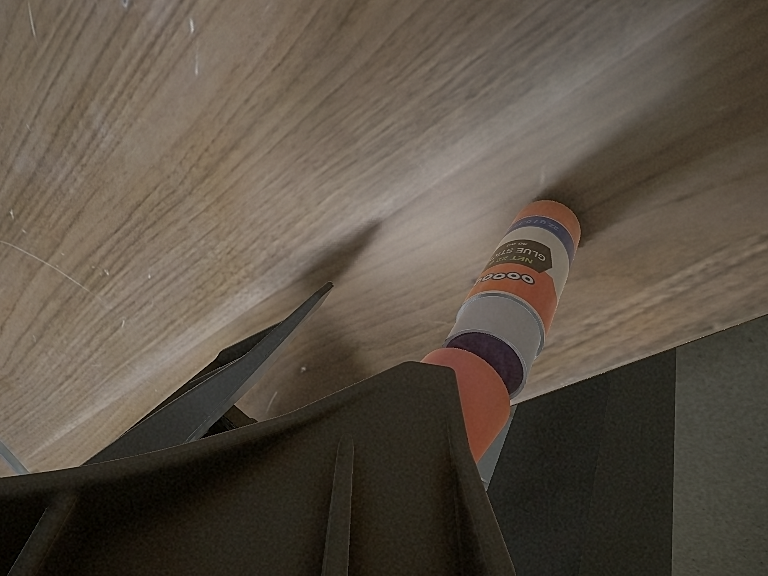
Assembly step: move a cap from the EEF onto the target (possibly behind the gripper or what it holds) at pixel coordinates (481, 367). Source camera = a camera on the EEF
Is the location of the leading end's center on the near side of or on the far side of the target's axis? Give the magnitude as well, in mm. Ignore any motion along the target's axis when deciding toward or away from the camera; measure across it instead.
far side, 3 mm
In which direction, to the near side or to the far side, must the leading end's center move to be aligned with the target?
near side
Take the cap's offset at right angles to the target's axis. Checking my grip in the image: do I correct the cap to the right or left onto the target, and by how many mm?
Right, 2 mm
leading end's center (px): (462, 392)
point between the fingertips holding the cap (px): (414, 412)
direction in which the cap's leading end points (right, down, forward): [0.54, -0.39, 0.74]
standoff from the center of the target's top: 9 mm
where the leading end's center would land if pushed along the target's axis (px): (471, 372)
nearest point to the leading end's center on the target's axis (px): (472, 387)
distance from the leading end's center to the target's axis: 4 mm
